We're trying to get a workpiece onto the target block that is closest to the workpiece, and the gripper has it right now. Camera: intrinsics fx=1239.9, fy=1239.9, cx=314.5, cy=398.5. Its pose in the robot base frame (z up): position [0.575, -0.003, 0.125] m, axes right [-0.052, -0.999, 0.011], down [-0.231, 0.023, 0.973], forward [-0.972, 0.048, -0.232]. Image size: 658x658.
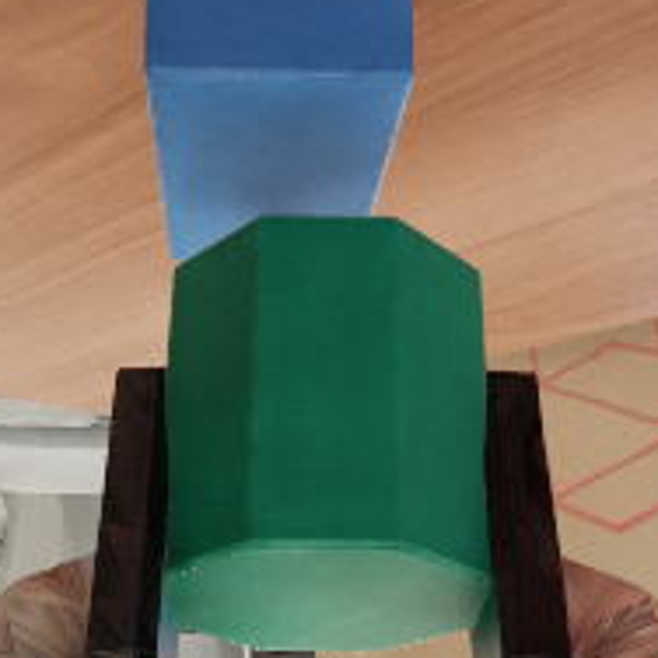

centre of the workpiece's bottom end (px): (326, 299)
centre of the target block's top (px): (271, 186)
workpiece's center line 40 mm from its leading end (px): (326, 601)
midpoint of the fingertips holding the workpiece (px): (324, 405)
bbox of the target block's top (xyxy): [141, 72, 417, 265]
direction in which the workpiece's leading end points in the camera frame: [0.00, -0.89, 0.46]
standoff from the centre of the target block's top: 15 mm
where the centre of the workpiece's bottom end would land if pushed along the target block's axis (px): (324, 187)
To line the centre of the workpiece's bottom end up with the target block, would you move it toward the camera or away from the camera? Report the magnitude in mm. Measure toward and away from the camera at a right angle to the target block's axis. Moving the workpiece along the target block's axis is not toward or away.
0 mm
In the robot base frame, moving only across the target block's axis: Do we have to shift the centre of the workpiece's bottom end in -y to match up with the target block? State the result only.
no
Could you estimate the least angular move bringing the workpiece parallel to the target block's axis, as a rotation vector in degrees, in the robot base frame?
[0, -14, 0]
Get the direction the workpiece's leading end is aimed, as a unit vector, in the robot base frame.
[-0.25, 0.00, -0.97]
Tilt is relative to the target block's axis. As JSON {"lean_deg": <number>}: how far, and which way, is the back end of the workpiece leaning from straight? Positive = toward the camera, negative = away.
{"lean_deg": 14}
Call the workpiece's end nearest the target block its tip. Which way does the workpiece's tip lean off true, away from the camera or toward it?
Away
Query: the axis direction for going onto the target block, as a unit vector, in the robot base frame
[0.00, 0.00, -1.00]
